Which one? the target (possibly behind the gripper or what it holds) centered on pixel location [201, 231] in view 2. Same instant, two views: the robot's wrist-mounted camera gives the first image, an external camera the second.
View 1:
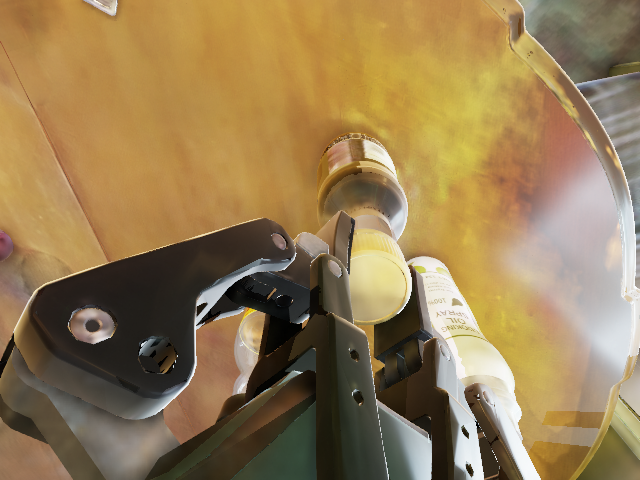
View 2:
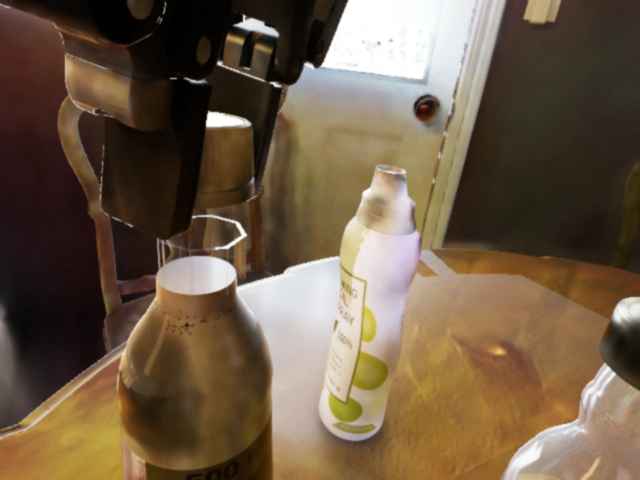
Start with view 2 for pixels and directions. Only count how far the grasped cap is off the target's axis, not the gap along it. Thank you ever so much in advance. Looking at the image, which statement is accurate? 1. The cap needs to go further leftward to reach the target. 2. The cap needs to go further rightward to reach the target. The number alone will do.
2

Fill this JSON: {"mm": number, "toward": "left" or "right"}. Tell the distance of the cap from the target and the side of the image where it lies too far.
{"mm": 1, "toward": "left"}

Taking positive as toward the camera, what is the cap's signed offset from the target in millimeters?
+4 mm
